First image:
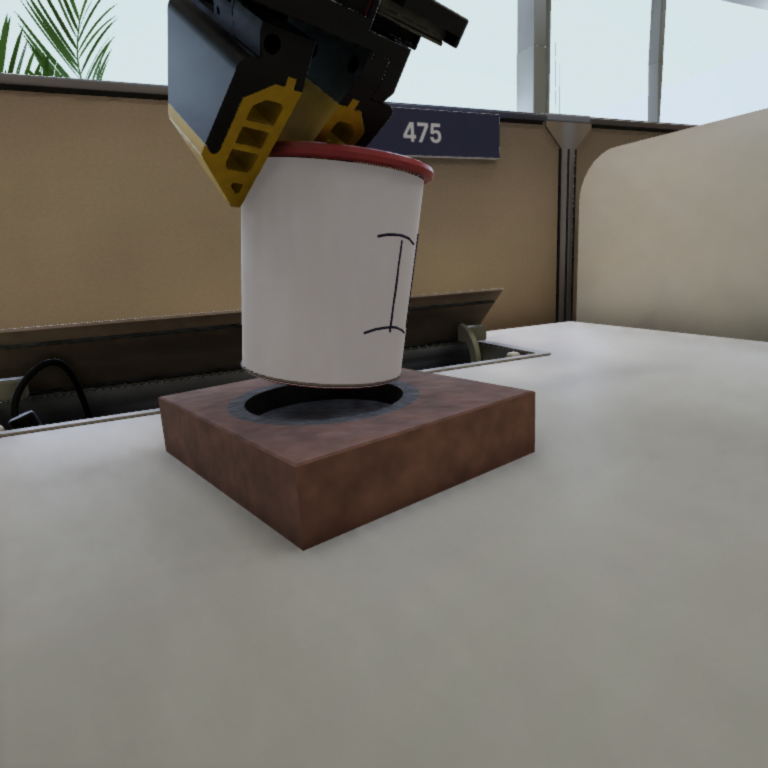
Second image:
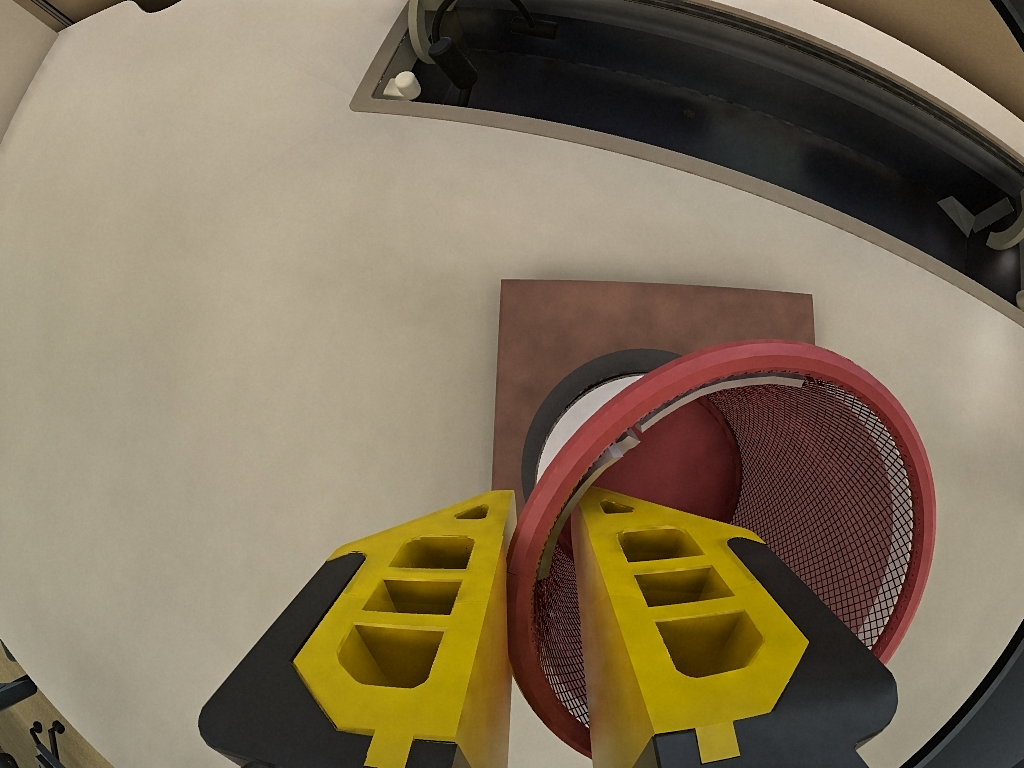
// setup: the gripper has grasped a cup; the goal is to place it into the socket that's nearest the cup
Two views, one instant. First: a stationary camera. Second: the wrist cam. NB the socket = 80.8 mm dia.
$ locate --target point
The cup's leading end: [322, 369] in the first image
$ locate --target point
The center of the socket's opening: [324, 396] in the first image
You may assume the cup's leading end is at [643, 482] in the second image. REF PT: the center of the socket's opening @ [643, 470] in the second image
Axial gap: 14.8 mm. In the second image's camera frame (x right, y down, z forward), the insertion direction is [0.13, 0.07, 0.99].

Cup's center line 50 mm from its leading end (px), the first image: [328, 268]
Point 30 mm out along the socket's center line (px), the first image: [320, 339]
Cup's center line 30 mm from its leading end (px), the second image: [664, 504]
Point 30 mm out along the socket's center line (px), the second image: [655, 480]
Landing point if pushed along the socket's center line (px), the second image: [638, 478]
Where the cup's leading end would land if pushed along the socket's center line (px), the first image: [324, 398]
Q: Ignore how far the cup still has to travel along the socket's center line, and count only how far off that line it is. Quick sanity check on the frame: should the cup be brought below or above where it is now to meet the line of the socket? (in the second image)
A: Above
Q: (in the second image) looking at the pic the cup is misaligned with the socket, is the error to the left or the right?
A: to the left
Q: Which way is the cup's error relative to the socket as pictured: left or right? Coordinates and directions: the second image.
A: Left
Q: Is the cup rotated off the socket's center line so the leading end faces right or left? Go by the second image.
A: Left
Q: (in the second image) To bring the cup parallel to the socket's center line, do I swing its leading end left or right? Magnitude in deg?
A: Right, 5°
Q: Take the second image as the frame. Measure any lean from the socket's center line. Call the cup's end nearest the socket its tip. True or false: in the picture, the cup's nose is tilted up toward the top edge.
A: True
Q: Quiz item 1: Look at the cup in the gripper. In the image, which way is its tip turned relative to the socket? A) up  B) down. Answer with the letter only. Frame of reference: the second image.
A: A
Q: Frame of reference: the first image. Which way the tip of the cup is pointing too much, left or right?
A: It points too much to the left.
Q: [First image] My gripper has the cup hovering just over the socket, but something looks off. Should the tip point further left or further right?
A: Further right.
